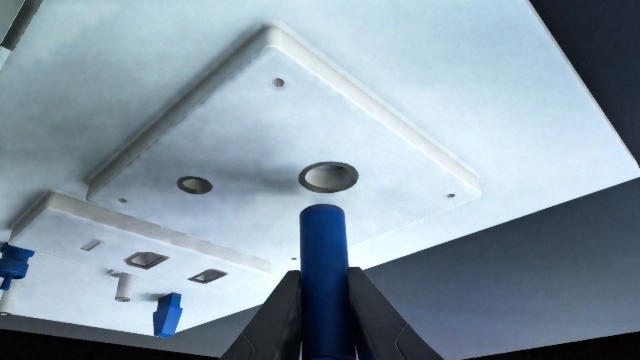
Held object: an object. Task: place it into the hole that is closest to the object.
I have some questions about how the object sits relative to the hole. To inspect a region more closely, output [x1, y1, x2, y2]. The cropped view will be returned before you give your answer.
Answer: [200, 90, 470, 360]
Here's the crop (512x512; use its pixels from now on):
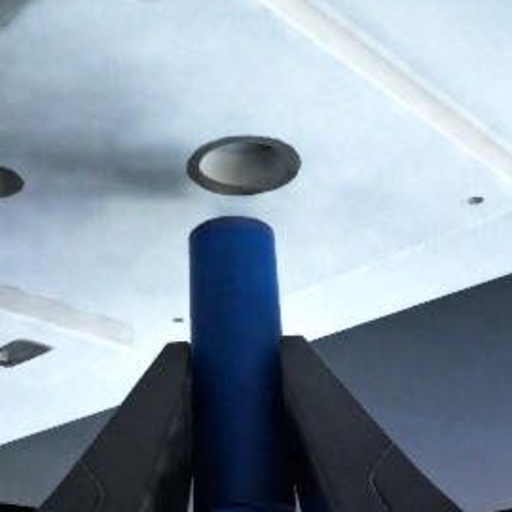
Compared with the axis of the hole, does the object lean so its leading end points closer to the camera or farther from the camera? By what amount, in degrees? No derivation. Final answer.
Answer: Farther, 1°
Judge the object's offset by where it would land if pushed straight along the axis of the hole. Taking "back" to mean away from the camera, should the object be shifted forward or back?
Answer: forward
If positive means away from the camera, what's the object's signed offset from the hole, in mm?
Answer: +3 mm
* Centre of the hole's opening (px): (243, 166)
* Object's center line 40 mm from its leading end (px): (242, 454)
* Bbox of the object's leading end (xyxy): [188, 214, 274, 254]
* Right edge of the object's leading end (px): (274, 233)
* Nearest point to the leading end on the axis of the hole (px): (246, 227)
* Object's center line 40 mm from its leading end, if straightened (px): (238, 456)
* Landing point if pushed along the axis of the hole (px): (229, 175)
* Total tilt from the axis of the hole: 1°
